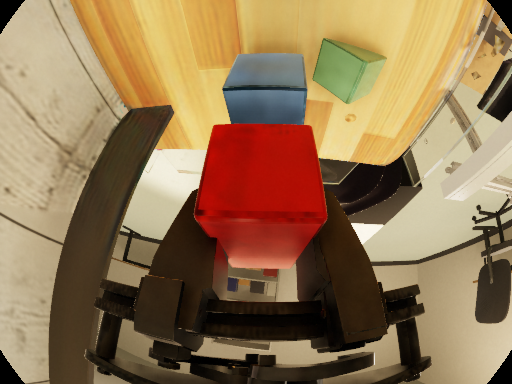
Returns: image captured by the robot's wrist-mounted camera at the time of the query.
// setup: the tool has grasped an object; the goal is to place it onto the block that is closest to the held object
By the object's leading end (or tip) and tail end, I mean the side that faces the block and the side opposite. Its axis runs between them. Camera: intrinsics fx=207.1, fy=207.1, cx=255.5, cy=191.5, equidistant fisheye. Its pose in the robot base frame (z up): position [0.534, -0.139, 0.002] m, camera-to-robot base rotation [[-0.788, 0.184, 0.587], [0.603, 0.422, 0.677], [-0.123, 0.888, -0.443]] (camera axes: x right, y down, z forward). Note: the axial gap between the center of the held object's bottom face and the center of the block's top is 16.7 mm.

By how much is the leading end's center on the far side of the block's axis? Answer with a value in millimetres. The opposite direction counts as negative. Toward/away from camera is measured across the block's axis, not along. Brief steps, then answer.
Leading end at (262, 181), block at (267, 145)
Gap along the axis ≈ 16.7 mm
Pushed straight on, it lands at (266, 148)
Its miss has a component of 3.7 px farther from the camera
Scale that way ≈ 1.43 px/mm
Offset = 3.7 / 1.43 = 2.6 mm
Answer: +2.6
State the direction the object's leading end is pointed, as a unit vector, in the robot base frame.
[0.11, 0.00, -0.99]
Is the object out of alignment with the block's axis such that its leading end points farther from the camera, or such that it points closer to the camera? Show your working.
If it were straight, the object would be seen about 61° from end-on
It's seen about 57° from end-on
Its tail end leans 61 - 57 = 4° closer to the camera, so its leading end points farther from the camera
Answer: Farther
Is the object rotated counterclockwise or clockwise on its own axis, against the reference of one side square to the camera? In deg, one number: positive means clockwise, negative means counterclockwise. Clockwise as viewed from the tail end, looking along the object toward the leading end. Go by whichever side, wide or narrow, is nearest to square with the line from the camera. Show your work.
Across its leading end, its midline runs from (226, 181) to (299, 182)
Square to the camera, that would run from (226, 180) to (299, 182)
So it's rolled about 1° counterclockwise
Answer: -1
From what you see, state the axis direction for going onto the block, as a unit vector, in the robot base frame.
[0.00, 0.00, -1.00]
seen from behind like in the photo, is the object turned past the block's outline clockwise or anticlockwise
clockwise
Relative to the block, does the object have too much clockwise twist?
Yes.
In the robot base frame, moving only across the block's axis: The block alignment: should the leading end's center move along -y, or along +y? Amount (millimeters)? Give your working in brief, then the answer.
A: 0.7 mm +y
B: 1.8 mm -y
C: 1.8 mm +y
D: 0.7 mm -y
Move right ≈ 0.3 mm, along [-0.78, 0.63, 0.00]
Move farther from the camera ≈ -2.6 mm, along [0.63, 0.78, 0.00]
y: 0.3 × 0.63 + -2.6 × 0.78 = -1.8 mm
Answer: B
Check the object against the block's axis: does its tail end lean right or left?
Right
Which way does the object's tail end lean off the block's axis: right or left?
Right
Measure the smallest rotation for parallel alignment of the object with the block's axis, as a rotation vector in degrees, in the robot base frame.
[0, 6, 0]
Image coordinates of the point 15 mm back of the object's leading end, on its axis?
(262, 216)
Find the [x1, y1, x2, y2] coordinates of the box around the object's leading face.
[212, 123, 313, 213]
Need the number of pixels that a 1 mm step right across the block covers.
2.3
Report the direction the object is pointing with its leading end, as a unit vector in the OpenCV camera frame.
[0.04, -0.86, 0.51]
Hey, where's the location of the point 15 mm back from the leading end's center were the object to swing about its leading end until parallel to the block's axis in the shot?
(258, 216)
